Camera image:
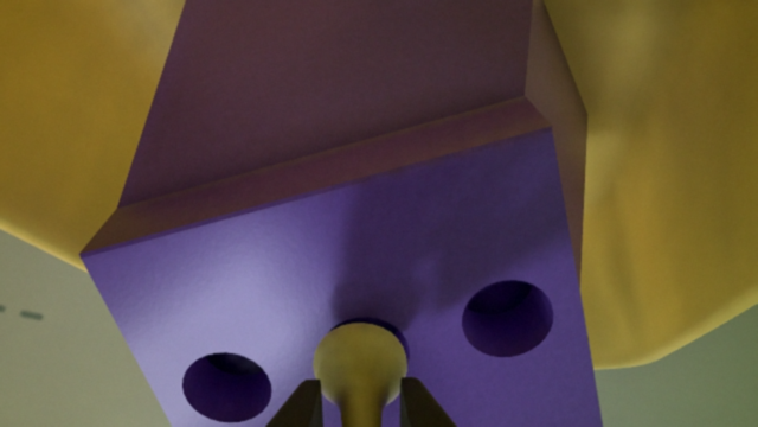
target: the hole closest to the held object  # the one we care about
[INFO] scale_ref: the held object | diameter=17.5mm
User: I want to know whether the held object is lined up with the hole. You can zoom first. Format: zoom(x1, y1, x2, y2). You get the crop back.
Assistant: zoom(250, 177, 500, 427)
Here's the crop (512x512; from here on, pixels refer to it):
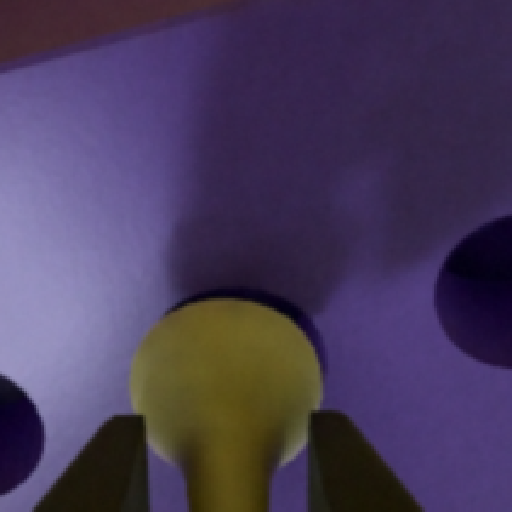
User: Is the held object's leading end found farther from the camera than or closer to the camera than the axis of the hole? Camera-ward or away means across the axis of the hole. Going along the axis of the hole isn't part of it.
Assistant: closer
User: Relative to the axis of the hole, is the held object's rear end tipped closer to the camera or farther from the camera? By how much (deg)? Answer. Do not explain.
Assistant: farther, 3°
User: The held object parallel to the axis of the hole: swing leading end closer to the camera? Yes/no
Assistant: no
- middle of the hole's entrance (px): [235, 364]
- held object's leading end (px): [225, 372]
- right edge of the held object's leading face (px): [320, 371]
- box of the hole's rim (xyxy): [143, 288, 326, 437]
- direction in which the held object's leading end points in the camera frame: [-0.03, -0.47, 0.88]
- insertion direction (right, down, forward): [-0.03, -0.42, 0.91]
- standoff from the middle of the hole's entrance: 0.9 cm
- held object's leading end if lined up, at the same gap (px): [236, 421]
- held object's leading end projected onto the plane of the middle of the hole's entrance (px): [225, 318]
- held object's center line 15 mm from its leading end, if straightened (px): [226, 486]
